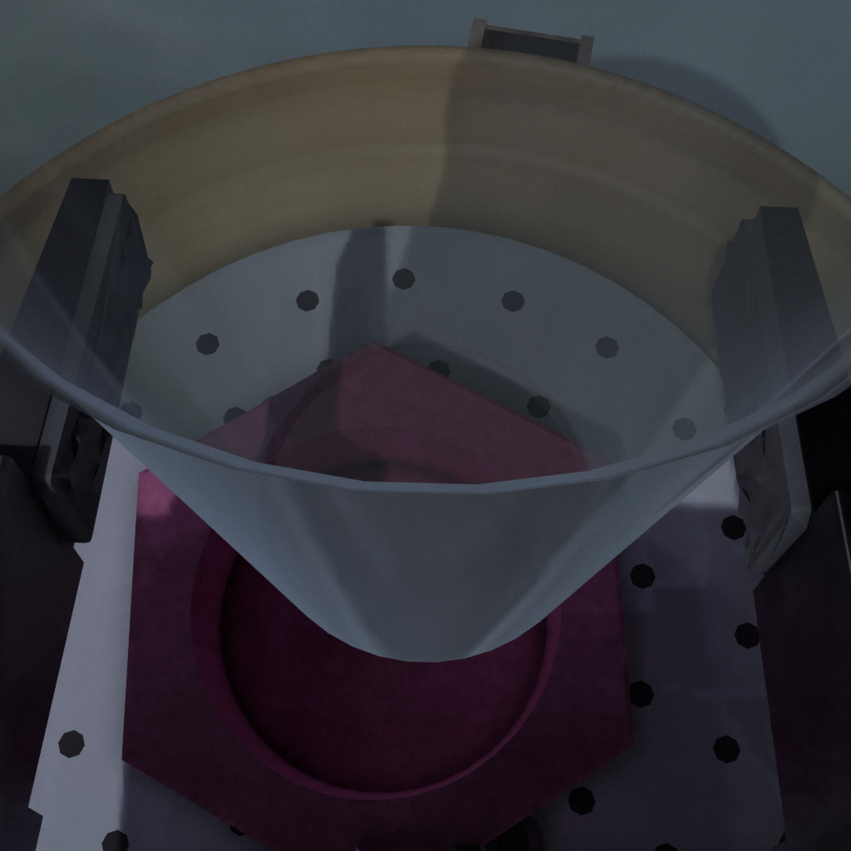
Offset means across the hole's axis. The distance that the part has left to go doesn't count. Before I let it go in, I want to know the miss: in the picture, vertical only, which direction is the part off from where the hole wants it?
Up
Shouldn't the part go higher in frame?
No
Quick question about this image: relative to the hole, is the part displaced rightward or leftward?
It's displaced rightward.
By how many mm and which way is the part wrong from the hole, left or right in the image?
9 mm right
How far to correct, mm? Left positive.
9 mm
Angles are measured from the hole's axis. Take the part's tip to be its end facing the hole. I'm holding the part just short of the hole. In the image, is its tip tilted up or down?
Down
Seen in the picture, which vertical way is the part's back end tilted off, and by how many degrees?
Up, 6.3°
